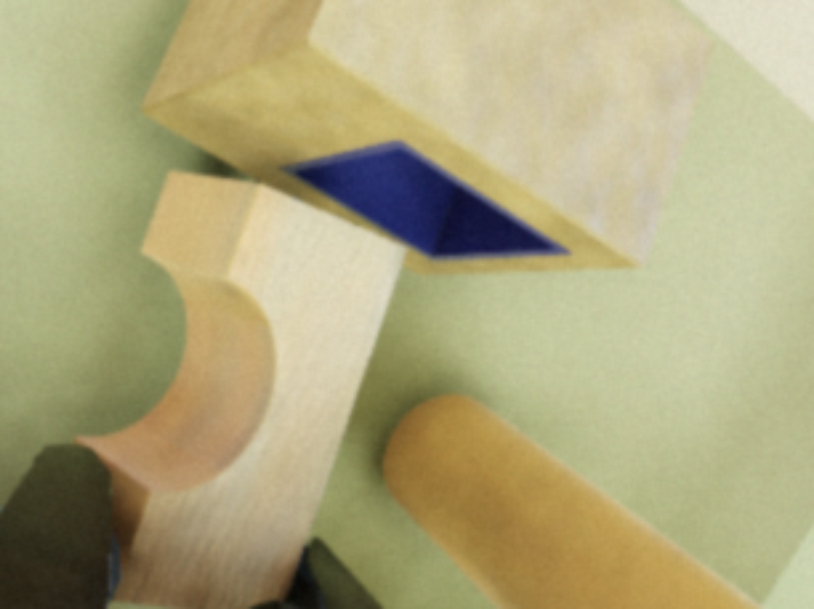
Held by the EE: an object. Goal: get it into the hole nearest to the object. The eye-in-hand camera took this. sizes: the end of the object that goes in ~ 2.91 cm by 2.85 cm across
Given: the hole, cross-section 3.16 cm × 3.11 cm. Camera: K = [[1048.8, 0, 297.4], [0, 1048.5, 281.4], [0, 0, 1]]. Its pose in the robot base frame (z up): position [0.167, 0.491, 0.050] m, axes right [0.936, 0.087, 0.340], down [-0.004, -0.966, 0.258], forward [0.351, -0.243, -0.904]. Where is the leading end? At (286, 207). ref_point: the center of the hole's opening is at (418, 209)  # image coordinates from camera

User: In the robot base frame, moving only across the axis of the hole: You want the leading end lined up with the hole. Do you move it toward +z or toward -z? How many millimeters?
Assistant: +z, 9.3 mm
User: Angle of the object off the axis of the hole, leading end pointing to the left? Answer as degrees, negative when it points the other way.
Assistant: 2.7
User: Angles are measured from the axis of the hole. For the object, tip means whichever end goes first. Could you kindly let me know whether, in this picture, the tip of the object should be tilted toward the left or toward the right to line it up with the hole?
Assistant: The tip should be tilted toward the right.
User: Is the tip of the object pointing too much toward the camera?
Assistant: Yes
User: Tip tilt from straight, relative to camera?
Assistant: 10.7° toward the camera.
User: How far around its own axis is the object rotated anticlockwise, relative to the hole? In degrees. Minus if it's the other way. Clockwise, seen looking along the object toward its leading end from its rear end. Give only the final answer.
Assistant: -6.7
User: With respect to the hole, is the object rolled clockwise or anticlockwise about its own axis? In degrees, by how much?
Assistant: Clockwise, 6.7 degrees
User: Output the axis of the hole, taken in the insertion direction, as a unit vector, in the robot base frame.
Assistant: [0.42, 0.85, -0.31]
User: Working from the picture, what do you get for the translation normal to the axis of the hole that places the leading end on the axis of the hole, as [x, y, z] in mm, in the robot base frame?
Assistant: [16.6, -4.9, 9.3]
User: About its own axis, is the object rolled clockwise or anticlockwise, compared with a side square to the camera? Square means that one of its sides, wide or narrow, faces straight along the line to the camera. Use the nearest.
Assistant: Clockwise
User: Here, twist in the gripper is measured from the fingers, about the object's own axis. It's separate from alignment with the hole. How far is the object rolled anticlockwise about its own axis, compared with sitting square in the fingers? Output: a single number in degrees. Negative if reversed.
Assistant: -15.3
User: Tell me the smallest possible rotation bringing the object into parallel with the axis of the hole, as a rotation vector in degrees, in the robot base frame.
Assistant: [-8, 2, -7]
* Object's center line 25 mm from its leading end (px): (234, 357)
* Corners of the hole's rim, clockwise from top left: (291, 172), (401, 148), (556, 248), (432, 256)
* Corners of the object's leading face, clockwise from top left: (168, 169), (259, 182), (408, 247), (307, 227)
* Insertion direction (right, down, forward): [0.36, -0.90, 0.23]
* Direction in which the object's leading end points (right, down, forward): [0.33, -0.94, 0.04]
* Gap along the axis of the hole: 7.6 mm
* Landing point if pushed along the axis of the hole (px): (303, 165)
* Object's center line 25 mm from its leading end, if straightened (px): (226, 352)
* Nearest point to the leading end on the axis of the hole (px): (402, 251)
